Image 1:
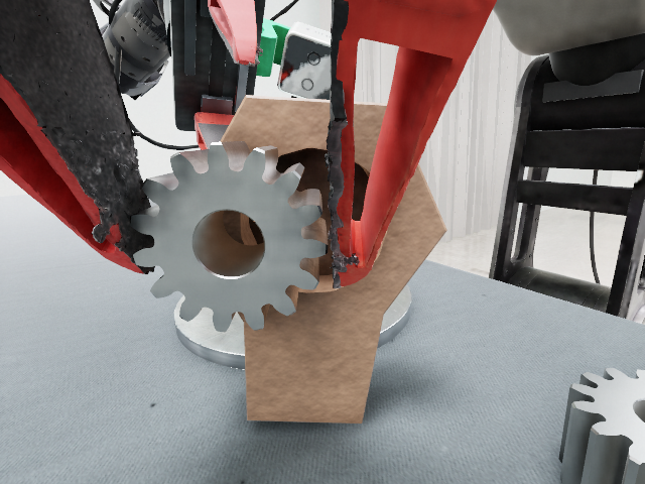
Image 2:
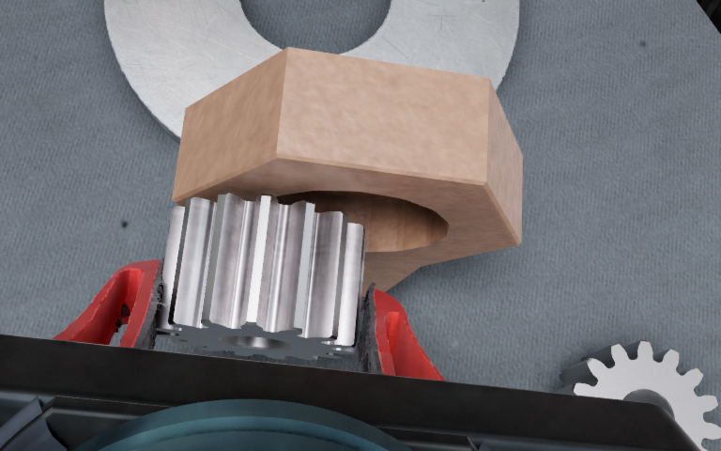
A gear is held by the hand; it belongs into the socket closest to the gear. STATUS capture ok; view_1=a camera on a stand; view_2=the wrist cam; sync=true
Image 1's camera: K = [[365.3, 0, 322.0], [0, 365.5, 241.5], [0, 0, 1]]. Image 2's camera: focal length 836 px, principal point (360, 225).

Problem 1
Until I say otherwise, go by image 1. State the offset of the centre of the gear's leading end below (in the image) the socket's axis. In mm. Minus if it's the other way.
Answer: -2.2
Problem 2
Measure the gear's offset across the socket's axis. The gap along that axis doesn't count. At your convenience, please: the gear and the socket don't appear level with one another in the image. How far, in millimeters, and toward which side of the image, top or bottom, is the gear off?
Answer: Toward the top, 2.2 mm
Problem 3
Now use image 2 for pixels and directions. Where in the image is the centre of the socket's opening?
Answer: (351, 224)
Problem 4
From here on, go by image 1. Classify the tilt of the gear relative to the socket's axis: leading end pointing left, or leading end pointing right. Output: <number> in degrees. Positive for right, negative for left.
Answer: 0.3
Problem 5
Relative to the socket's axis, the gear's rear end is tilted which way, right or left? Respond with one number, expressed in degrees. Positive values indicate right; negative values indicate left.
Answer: -0.3
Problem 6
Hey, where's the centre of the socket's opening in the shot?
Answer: (314, 224)
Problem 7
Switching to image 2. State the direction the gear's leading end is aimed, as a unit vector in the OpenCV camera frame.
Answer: [0.08, -0.95, 0.30]
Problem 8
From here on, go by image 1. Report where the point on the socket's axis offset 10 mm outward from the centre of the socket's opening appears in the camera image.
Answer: (313, 233)
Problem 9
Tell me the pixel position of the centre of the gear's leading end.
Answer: (249, 219)
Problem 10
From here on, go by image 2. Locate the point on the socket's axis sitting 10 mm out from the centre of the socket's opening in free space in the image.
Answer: (348, 267)
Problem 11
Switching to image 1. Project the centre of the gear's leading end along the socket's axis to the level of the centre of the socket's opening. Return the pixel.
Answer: (251, 217)
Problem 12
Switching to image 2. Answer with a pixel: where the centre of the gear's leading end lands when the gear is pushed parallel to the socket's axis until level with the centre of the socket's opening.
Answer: (271, 212)
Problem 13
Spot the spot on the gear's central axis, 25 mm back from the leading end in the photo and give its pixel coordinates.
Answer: (256, 340)
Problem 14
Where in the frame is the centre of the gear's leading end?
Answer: (269, 225)
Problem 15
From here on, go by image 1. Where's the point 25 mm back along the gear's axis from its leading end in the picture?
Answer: (229, 244)
